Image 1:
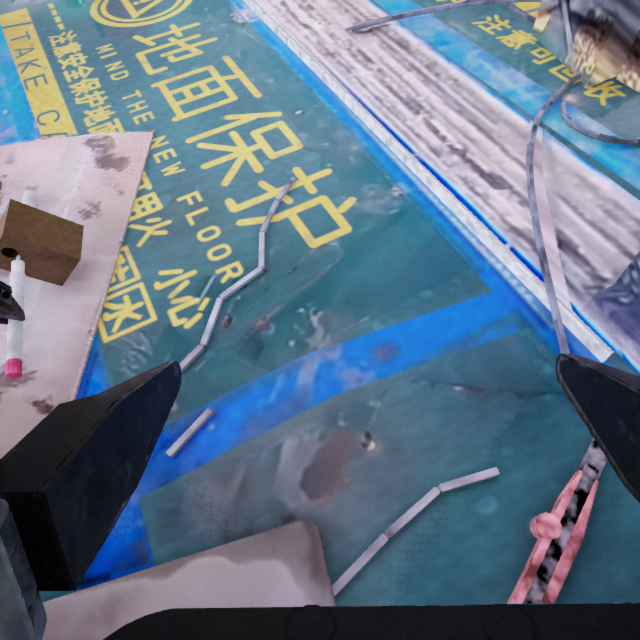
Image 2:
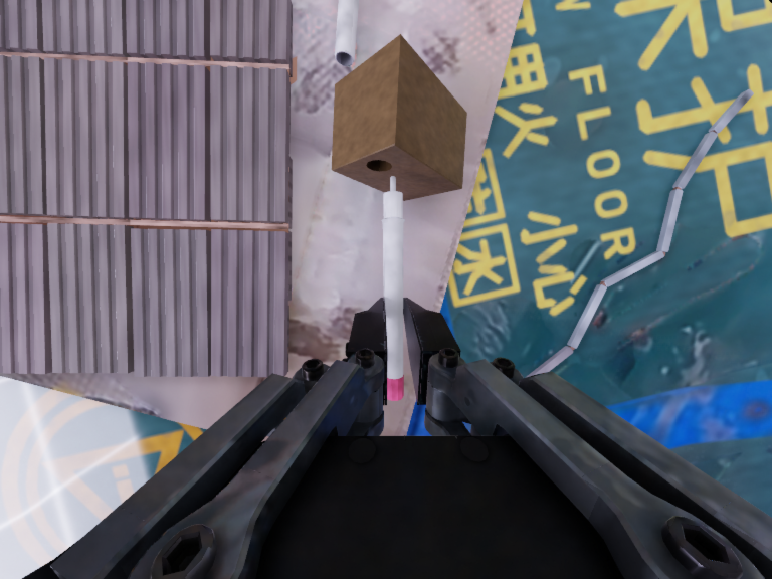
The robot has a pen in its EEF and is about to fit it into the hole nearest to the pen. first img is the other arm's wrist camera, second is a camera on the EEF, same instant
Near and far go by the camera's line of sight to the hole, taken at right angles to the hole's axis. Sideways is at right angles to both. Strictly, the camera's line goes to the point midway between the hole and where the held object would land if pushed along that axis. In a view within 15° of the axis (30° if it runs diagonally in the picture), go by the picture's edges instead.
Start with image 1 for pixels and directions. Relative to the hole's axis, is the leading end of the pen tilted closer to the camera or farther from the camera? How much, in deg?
1° closer
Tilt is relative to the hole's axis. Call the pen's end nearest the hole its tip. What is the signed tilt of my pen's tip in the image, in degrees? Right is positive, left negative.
-5°
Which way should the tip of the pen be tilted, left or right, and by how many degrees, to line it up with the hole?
Right, 5 degrees
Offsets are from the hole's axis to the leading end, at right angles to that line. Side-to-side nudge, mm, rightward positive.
-6.4 mm
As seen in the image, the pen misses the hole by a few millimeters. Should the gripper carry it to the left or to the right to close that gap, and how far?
To the left, 6.4 mm
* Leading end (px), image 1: (18, 255)
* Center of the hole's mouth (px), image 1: (9, 252)
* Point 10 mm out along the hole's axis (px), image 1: (8, 261)
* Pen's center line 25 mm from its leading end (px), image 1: (17, 279)
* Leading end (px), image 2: (392, 175)
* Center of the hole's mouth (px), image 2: (379, 165)
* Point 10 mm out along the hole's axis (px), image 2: (378, 186)
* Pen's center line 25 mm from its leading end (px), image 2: (393, 227)
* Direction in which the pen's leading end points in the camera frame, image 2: [-0.01, -0.99, -0.12]
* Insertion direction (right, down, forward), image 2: [0.05, -1.00, -0.04]
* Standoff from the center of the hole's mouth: 3.7 mm
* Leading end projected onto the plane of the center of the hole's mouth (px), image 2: (393, 168)
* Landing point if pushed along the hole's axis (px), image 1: (19, 252)
